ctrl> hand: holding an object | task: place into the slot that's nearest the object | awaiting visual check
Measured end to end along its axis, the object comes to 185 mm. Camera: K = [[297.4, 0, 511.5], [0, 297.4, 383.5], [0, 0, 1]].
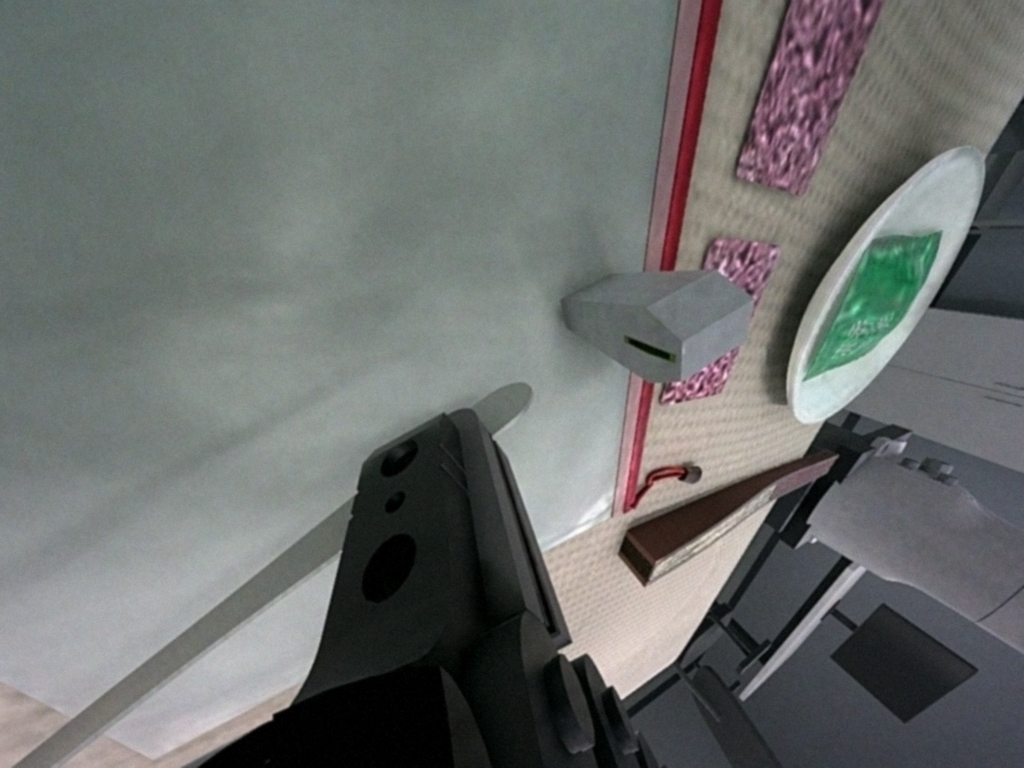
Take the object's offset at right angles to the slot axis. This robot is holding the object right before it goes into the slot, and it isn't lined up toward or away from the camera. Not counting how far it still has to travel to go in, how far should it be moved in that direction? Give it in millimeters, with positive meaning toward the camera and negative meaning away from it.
-5.2 mm

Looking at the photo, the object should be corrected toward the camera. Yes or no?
No

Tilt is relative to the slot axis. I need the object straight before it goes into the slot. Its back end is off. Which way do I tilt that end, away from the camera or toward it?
Toward the camera.

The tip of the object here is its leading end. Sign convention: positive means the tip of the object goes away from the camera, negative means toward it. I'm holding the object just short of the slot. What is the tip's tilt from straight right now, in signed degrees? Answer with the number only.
-3

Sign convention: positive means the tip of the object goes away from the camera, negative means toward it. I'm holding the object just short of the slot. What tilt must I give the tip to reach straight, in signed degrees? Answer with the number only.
3

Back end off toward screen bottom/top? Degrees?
Toward screen bottom, 8°

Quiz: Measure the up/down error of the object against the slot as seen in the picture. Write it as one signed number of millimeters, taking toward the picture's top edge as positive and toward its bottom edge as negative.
+6.5 mm

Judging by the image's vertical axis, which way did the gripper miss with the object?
Up

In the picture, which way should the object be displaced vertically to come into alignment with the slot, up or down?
Down
